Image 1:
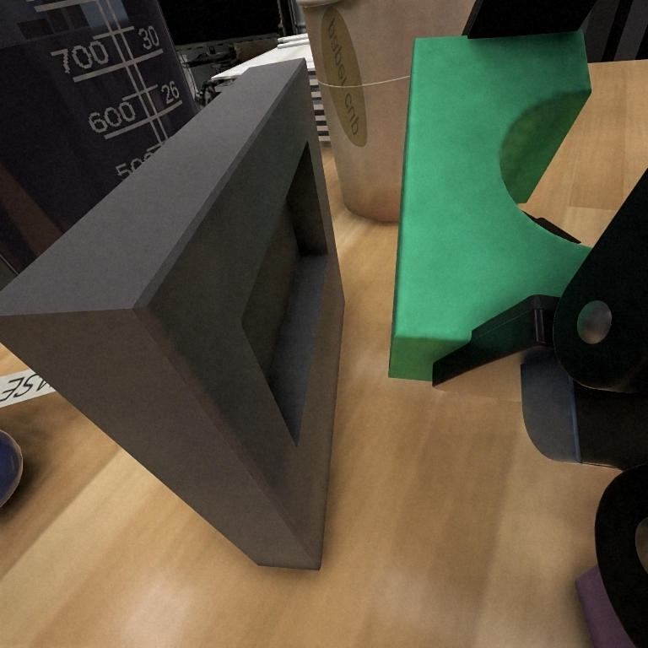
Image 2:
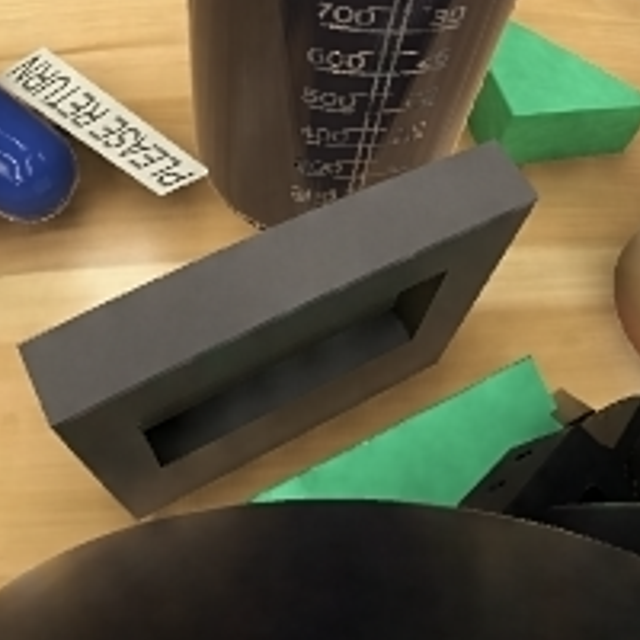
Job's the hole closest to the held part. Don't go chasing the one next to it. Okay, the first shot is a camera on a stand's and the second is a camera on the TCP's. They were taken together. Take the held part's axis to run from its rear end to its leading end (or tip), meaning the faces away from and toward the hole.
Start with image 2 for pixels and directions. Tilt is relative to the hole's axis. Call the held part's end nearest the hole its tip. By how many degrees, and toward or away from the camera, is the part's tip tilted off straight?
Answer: 4 degrees, toward the camera.

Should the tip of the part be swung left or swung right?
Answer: It should be swung left.

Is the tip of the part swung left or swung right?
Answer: It's swung right.

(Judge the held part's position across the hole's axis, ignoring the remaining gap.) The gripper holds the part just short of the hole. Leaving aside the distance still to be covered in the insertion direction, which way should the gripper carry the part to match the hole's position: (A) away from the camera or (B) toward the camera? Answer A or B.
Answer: A

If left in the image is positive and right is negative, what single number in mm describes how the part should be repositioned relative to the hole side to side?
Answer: +9 mm

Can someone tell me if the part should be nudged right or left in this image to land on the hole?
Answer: It should be nudged left.

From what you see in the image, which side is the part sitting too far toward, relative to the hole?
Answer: The right
